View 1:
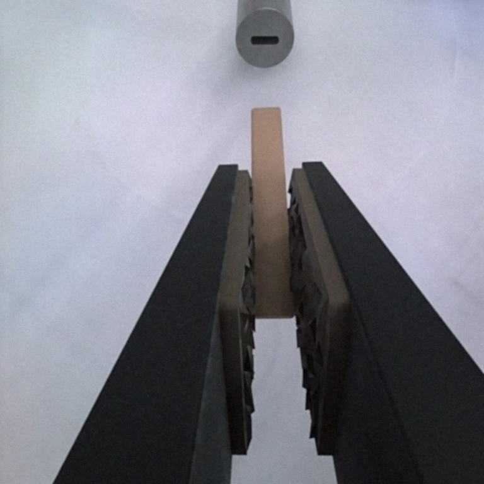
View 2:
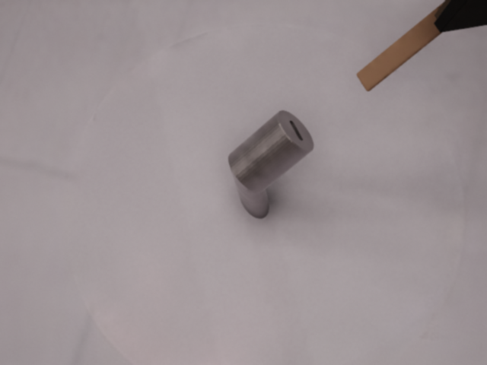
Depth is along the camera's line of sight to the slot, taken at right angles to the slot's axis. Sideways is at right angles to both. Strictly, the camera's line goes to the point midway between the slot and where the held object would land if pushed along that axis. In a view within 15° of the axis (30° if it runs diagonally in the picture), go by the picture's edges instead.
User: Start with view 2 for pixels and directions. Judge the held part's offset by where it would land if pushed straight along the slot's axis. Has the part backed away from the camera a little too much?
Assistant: Yes
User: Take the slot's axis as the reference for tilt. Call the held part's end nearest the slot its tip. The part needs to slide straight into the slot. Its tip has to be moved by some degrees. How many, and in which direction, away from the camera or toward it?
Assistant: 3 degrees, away from the camera.
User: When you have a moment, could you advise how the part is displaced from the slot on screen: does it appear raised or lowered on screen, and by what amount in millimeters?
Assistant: Lowered, 2 mm
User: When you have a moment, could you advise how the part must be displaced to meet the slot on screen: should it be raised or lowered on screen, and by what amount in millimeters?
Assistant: Raised, 2 mm
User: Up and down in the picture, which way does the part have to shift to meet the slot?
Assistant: Up
